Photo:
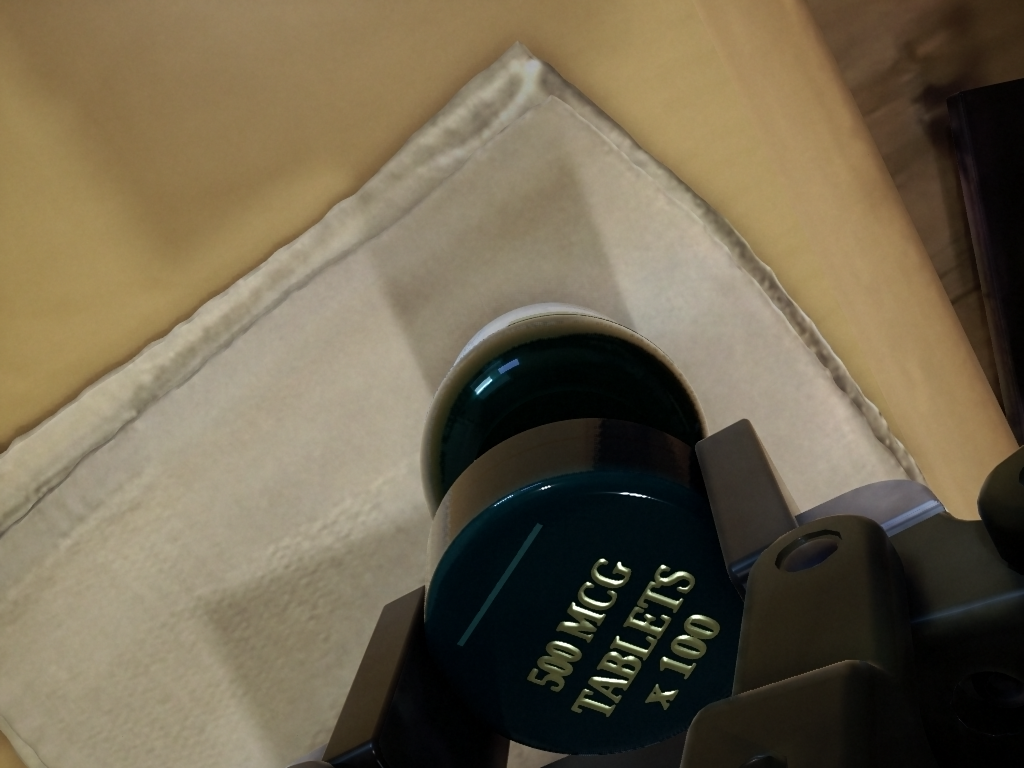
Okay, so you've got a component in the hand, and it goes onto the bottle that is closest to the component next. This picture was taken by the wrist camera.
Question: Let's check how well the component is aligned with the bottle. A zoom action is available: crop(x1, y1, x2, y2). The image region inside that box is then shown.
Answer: crop(350, 268, 850, 768)
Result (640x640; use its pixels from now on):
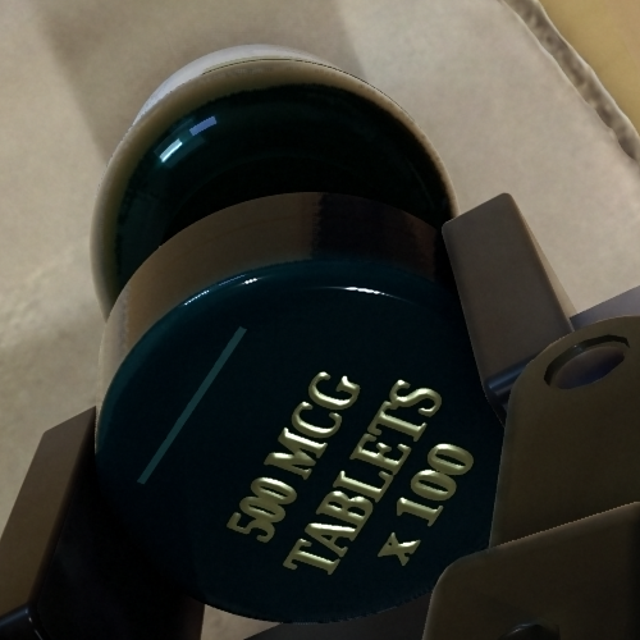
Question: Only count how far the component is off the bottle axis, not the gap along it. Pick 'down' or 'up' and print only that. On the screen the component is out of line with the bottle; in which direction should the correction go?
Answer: up
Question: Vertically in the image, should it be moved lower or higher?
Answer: Higher
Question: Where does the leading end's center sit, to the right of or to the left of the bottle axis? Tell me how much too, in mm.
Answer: right, 0.5 mm
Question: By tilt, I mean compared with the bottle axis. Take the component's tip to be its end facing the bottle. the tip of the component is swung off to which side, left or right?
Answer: left
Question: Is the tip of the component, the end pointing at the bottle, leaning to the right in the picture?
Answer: No
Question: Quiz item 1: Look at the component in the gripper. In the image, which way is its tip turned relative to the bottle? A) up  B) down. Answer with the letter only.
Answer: A
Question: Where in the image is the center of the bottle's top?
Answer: (285, 288)
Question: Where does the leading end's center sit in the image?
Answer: (301, 371)
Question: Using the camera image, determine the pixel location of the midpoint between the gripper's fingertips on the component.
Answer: (322, 396)
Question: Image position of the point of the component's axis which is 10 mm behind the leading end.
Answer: (312, 433)
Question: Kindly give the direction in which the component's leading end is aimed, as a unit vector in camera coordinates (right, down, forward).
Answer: [-0.03, -0.41, 0.91]
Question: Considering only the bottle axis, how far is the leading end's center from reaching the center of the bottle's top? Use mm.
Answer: Can't tell exactly when looking along the axis: probably 15 to 32 mm. A side view would settle it.
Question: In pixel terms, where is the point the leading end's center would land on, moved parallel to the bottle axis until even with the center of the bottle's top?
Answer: (289, 319)
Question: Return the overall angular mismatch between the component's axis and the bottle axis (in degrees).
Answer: 19°
